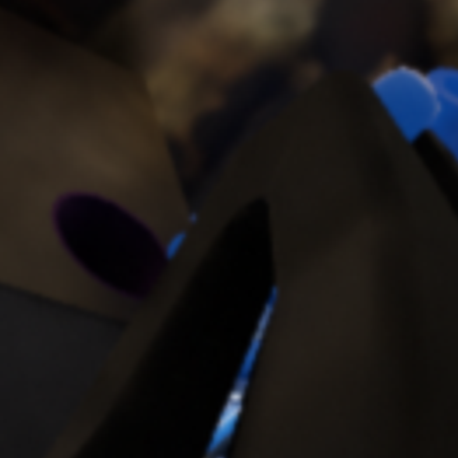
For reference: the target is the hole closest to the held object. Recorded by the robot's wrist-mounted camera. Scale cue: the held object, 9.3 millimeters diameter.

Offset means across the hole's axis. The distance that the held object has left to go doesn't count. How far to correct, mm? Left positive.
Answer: 8.3 mm

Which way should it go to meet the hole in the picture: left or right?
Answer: Left

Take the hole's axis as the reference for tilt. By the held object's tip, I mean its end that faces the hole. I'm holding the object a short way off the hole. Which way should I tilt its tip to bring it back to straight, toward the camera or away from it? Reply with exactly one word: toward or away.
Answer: toward

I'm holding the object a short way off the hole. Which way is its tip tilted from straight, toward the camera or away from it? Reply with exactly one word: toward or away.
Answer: away

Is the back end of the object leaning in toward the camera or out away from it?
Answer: toward

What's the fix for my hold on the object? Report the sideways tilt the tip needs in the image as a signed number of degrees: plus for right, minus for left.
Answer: 5°

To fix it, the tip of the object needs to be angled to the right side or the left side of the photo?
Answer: It needs to be angled to the right side.

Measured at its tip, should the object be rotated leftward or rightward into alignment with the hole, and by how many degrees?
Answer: Rightward, 5°
